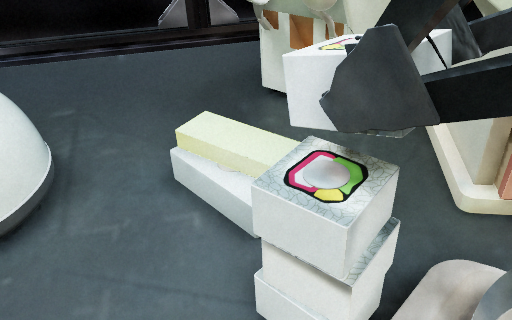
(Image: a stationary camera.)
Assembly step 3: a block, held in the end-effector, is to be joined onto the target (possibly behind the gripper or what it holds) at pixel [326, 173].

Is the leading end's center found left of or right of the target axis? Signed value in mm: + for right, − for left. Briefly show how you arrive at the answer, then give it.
Leading end at (370, 115), target at (326, 173)
Gap along the axis ≈ 19.0 mm
Pushed straight on, it lands at (364, 163)
Its miss has a component of 37.2 px right
Scale that way ≈ 2.98 px/mm
Offset = 37.2 / 2.98 = 12.5 mm
=> 12.5
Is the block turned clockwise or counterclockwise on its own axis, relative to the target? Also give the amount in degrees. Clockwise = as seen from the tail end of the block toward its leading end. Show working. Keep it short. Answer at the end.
Across its leading end, its midline runs from (321, 112) to (429, 120)
Matched to the target, that would run from (320, 112) to (430, 119)
So it's rolled about 2° clockwise
=> clockwise, 2°
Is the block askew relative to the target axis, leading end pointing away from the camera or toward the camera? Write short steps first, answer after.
Leading end at (370, 115)
10 mm back along its center line: (368, 85)
If it were straight, that would be at (374, 87)
The difference has a component of 2.9 px away from the camera
At about 1.39 px/mm, that's 2.9 / 1.39 = 2.1 mm
Its tail end leans asin(2.1 / 10) = 12° that way, so its leading end points toward the camera
=> toward
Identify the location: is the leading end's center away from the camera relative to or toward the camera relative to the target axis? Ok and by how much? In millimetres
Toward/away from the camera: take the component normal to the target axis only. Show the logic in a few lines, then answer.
Leading end at (370, 115), target at (326, 173)
Gap along the axis ≈ 19.0 mm
Pushed straight on, it lands at (364, 163)
Its miss has a component of 13.3 px away from the camera
Scale that way ≈ 1.71 px/mm
Offset = 13.3 / 1.71 = 7.8 mm
=> away, 7.8 mm
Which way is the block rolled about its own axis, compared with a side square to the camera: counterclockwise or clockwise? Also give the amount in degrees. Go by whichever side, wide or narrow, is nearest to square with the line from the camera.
clockwise, 29°
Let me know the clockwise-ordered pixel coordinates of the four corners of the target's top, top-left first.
(248, 182), (310, 133), (401, 164), (348, 227)
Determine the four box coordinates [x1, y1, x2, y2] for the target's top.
[248, 133, 401, 227]
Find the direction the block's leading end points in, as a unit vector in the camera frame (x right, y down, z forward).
[0.15, 0.92, 0.35]
